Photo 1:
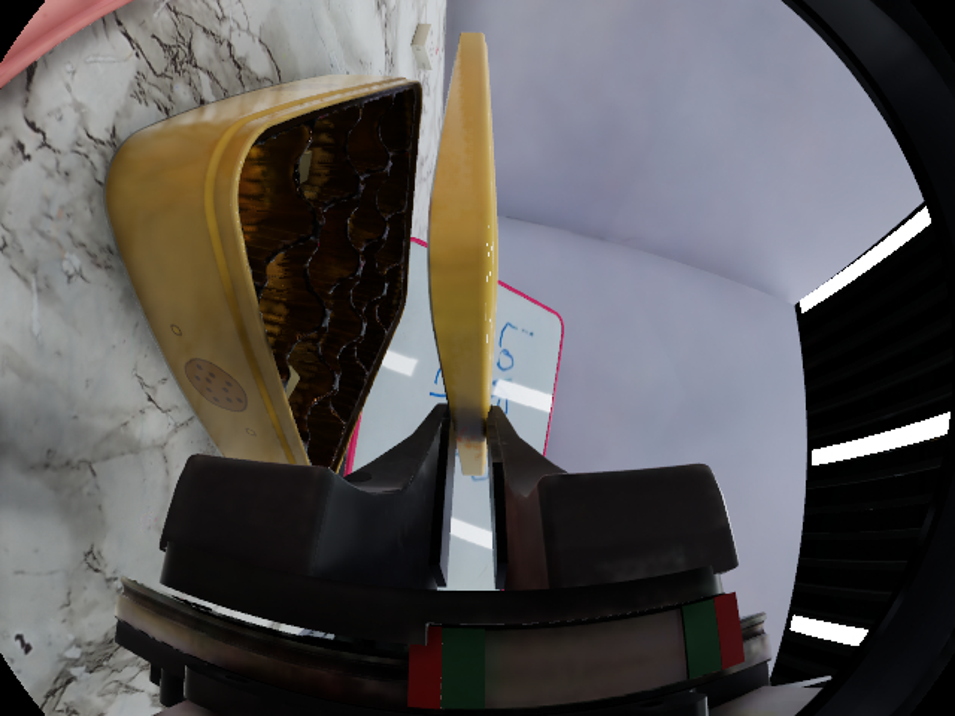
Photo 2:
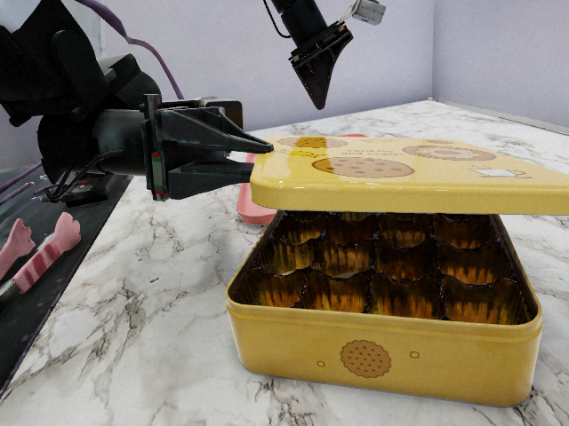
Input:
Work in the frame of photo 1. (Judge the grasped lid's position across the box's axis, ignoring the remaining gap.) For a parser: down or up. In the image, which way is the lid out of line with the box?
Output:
up
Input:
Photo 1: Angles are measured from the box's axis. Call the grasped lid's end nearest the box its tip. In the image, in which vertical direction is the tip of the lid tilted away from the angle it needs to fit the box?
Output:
Down
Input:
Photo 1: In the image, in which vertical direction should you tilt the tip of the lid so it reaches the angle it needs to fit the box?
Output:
Up
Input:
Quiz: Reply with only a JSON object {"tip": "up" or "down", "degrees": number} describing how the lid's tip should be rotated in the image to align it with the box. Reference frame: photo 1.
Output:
{"tip": "up", "degrees": 11}
